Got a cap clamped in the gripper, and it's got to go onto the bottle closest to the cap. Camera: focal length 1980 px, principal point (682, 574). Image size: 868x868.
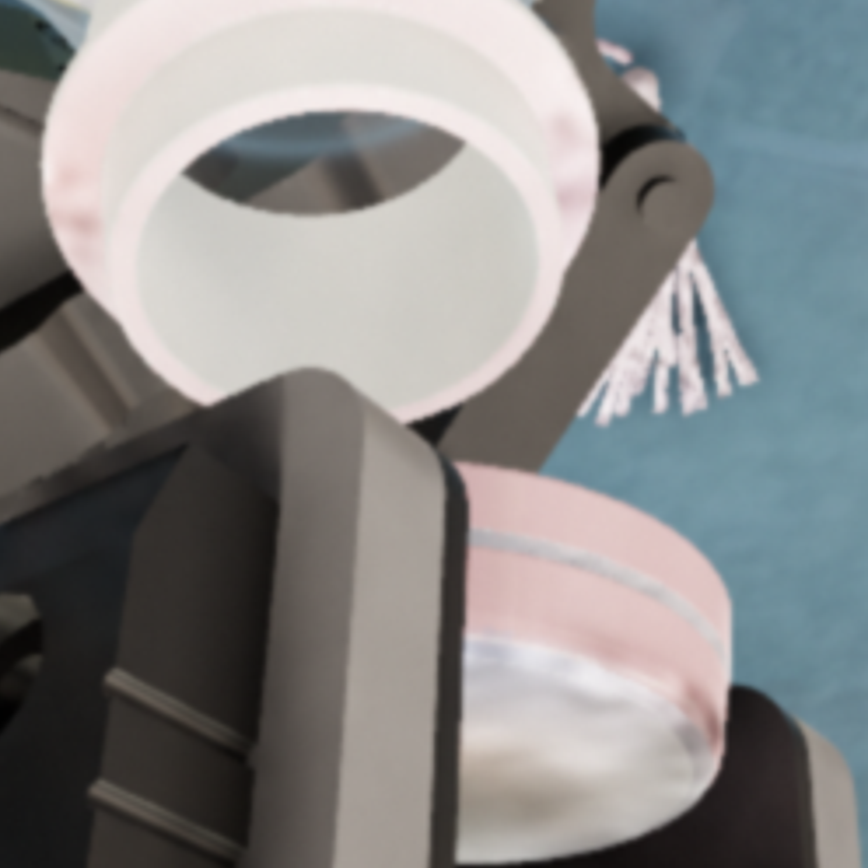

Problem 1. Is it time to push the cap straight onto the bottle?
Not yet. Tilt the cap's tail end 12.3° right and 10.8° closer to the camera, pivoting on its leading end. Move the cap 2.6 mm left and 3.8 mm closer to the camera. Then guide it straight on.

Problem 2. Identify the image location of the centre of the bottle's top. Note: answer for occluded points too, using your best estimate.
(342, 277)

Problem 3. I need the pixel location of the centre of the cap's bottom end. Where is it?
(446, 610)

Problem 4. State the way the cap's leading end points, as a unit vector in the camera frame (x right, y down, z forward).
[0.02, -0.87, 0.49]

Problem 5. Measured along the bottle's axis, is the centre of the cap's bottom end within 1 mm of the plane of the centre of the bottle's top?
No

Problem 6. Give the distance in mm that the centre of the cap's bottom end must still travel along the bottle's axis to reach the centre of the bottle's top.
21.3 mm

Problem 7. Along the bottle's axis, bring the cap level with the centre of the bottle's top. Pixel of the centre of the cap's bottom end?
(398, 321)
